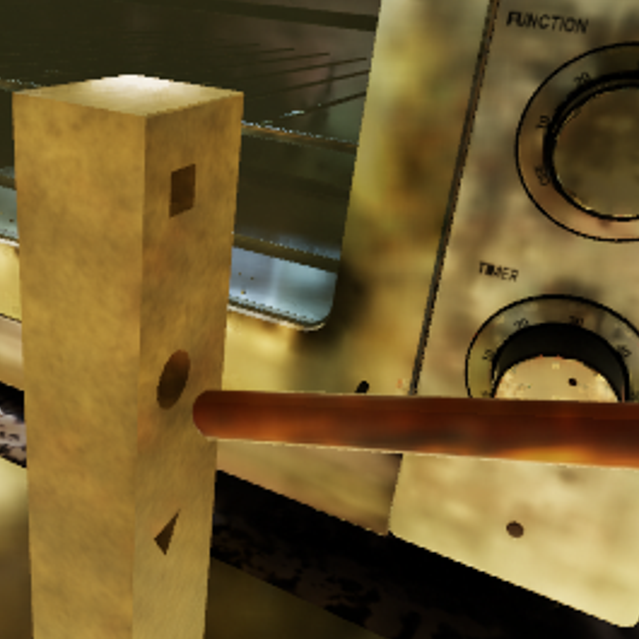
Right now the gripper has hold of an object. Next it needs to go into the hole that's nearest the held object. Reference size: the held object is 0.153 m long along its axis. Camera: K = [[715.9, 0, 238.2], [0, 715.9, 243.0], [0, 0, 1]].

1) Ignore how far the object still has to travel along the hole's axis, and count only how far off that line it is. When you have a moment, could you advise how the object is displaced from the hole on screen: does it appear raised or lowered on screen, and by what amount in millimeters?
Lowered, 4 mm

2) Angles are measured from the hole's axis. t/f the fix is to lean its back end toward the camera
false

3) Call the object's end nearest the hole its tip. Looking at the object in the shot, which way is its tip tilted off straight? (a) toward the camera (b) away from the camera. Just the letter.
b

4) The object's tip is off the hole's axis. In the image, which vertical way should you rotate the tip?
Up
